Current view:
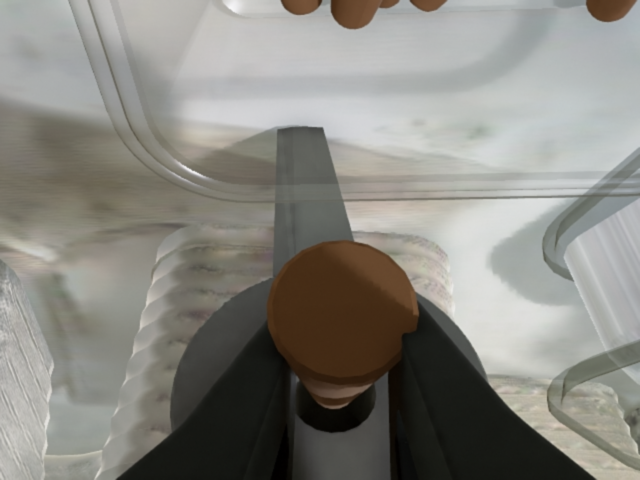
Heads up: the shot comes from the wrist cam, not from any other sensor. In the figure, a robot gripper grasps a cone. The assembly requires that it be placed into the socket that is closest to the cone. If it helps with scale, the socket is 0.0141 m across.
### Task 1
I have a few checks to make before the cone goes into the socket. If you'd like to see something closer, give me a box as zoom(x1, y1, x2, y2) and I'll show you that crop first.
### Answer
zoom(130, 100, 510, 480)
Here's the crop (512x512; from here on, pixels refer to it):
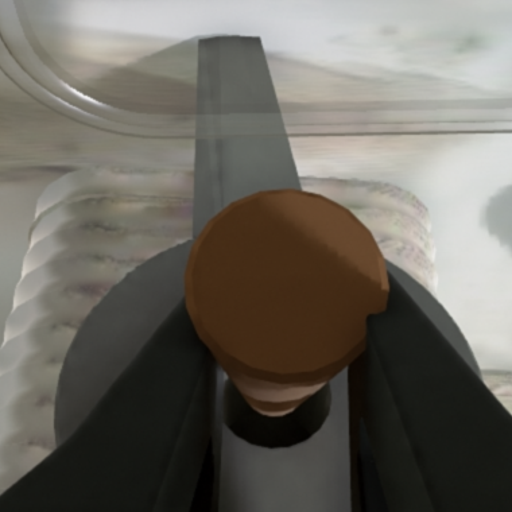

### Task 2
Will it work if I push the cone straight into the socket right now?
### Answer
Not yet. Swing the cone's back end 17 deg away from the viewer, pivoting on its leading end. Then push it straight in.

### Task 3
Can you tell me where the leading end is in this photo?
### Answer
(273, 386)

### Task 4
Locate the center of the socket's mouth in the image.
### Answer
(273, 393)

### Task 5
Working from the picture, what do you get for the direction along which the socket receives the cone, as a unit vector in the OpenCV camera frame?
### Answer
[-0.03, 0.65, 0.76]

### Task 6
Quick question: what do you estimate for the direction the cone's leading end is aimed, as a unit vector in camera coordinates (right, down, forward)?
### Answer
[-0.01, 0.41, 0.91]

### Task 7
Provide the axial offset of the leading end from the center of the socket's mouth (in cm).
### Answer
0.07

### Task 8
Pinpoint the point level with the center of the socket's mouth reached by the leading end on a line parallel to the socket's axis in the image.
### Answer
(273, 389)

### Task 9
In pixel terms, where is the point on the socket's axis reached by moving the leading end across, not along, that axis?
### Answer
(273, 390)
